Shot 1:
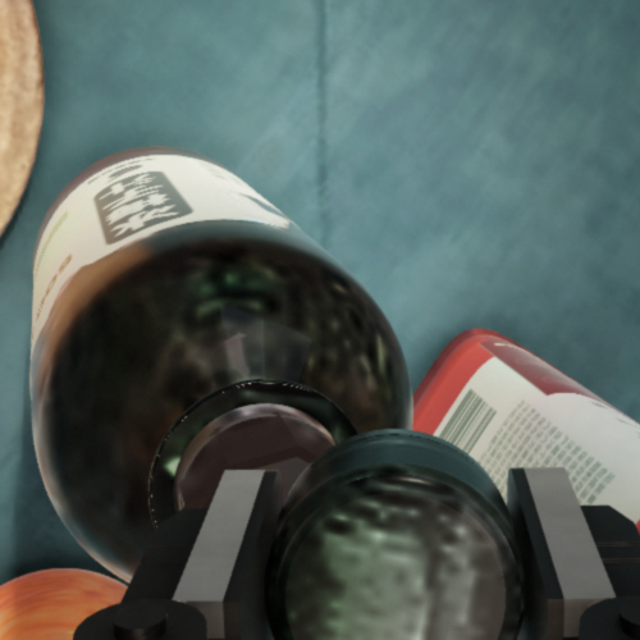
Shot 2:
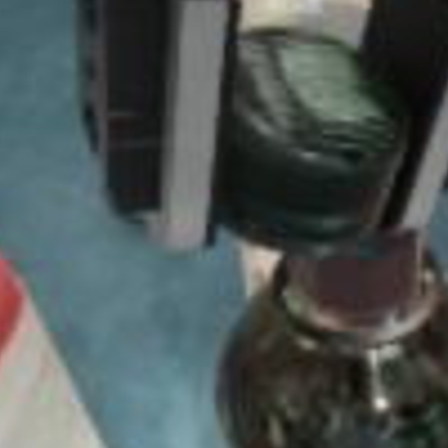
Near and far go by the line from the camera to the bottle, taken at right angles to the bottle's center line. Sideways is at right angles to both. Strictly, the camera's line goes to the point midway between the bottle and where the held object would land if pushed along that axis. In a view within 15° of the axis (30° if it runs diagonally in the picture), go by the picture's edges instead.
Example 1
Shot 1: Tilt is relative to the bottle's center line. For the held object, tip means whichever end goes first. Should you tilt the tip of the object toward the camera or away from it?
toward

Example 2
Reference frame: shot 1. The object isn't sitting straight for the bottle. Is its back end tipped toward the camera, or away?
Toward

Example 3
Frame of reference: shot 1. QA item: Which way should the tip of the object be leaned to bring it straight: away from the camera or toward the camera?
The tip should be leaned 11.9° toward the camera.

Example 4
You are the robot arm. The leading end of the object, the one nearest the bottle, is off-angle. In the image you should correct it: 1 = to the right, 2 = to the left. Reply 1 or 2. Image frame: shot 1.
2

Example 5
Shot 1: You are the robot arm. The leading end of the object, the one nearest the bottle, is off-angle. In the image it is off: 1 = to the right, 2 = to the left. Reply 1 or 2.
1

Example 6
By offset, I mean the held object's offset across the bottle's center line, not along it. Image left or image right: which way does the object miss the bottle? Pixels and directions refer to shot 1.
Image right

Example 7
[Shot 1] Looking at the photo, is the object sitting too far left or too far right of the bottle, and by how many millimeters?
Too far right, 12 mm
